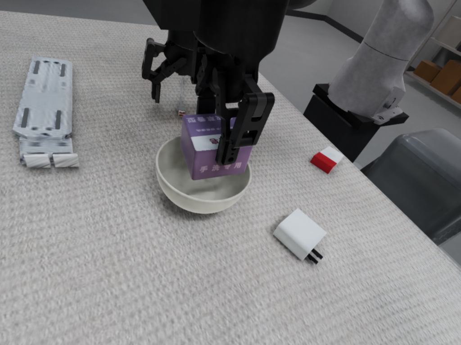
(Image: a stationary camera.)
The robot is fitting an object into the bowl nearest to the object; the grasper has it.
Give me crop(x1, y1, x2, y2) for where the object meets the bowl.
crop(120, 90, 280, 250)
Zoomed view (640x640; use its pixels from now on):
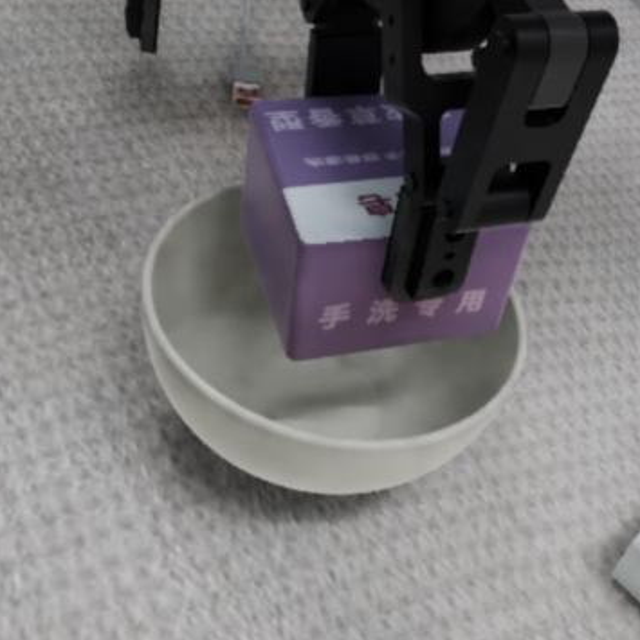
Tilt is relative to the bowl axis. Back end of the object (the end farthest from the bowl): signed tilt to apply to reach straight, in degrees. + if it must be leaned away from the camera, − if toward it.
2°
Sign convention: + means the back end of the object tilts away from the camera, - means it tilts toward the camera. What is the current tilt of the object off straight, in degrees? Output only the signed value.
-2
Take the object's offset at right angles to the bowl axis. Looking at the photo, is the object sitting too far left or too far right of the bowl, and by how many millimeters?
Too far right, 6.3 mm
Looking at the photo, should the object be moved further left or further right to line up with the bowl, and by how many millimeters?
Further left, 6.3 mm
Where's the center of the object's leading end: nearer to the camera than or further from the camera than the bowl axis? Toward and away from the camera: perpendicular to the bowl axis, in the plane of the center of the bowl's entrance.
further
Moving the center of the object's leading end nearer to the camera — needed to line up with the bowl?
yes
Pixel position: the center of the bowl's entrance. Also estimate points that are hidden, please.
[342, 294]
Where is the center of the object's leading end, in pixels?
[367, 280]
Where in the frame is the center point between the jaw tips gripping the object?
[374, 208]
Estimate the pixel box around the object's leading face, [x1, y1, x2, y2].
[230, 209, 504, 365]
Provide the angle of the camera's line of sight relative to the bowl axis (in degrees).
48°
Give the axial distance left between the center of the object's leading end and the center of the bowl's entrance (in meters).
0.0016 m
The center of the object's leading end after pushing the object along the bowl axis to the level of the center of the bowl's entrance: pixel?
[366, 284]
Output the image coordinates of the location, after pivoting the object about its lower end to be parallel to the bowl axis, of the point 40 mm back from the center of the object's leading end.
[395, 181]
